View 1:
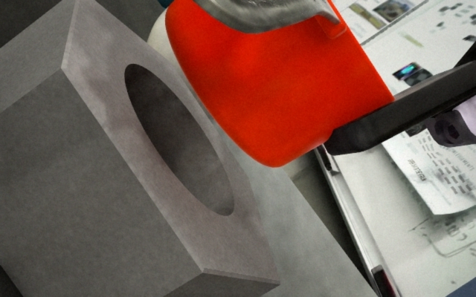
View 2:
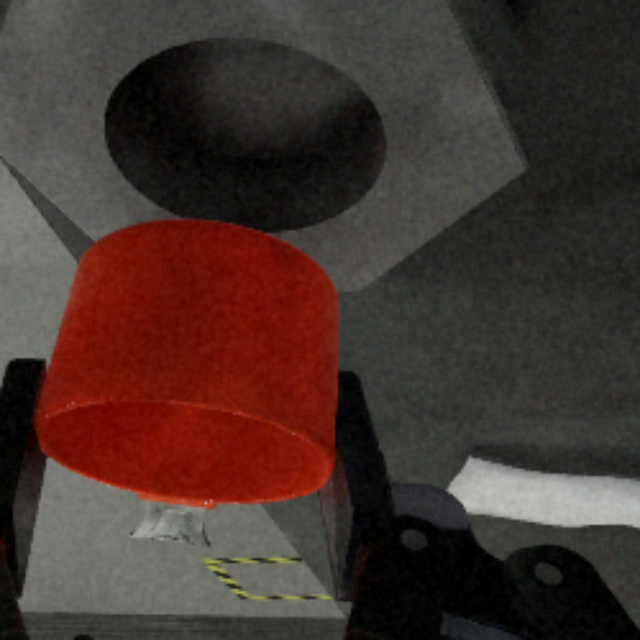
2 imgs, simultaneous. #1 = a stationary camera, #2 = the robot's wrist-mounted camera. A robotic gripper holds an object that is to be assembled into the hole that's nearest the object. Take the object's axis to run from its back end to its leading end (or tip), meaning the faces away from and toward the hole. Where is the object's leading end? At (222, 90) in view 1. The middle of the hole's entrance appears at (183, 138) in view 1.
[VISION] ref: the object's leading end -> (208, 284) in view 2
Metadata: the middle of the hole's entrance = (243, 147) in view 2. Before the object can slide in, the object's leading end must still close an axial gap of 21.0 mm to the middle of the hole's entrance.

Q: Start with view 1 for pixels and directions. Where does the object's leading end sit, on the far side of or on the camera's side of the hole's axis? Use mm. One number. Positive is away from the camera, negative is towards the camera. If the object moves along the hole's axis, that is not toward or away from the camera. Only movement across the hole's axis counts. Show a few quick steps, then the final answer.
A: View 1: leading end at (222, 90), hole at (183, 138)
View 2: leading end at (208, 284), hole at (243, 147)
Let g be the gap along the axis, d the offset away from view 1's camera, and s the offset downward in view 1
s ≈ -5.1 mm
In view 1 it looks 15.7 mm out along the axis: 0.96 g + 0.27 d = 15.7
In view 2 it looks 27.1 mm out along the axis: 0.74 g - 0.67 d - 0.07 s = 27.1
Solving: g = 21.0 mm, d = -16.7 mm
Final answer: -16.7
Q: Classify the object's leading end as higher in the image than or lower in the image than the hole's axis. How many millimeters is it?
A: Higher, 5.1 mm
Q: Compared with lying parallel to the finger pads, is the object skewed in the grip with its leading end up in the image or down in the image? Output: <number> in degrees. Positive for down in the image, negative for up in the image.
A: 7
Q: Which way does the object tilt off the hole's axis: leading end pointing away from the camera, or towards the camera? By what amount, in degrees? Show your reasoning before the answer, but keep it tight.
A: If it were straight, the object would be seen about 81° from end-on
It's seen about 76° from end-on
Its back end leans 81 - 76 = 5° towards the camera, so its leading end points away from the camera
Final answer: Away, 5°
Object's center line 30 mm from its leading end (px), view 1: (318, 23)
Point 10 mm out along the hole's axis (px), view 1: (210, 120)
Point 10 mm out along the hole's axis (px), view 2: (238, 187)
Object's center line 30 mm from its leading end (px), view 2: (187, 430)
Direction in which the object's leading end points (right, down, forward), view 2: [0.11, -0.87, 0.49]
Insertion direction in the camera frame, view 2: [0.10, -0.82, 0.56]
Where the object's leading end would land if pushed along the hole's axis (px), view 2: (220, 200)
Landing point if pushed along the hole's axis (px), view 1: (159, 133)
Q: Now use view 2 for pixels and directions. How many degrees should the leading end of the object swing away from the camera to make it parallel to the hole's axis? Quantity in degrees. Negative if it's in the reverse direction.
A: 4
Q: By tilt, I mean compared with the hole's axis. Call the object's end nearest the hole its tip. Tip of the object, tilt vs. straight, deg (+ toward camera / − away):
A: 4°
